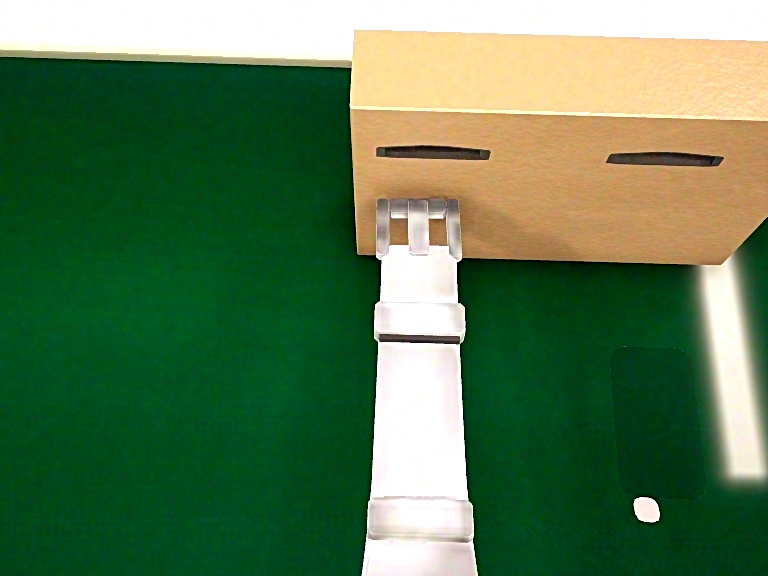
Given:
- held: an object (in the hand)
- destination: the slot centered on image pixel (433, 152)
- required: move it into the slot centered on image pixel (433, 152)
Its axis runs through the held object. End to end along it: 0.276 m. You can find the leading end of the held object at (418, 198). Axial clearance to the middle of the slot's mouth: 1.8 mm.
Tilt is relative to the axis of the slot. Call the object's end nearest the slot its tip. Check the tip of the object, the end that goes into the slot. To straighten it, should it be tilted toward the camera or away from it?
Toward the camera

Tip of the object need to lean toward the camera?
Yes

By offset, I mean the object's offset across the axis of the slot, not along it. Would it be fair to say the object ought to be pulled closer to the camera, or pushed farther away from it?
pulled

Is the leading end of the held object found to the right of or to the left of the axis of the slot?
left

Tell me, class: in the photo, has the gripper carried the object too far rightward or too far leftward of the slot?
It has carried it too far leftward.

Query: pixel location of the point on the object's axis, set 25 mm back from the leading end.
(416, 281)

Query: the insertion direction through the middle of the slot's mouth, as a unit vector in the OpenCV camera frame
[0.03, -0.92, 0.39]

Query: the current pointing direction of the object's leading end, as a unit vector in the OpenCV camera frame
[0.04, -0.84, 0.55]

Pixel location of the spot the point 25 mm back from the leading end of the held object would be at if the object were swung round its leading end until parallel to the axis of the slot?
(417, 290)

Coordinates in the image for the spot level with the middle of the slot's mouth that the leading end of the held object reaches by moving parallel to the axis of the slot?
(418, 192)
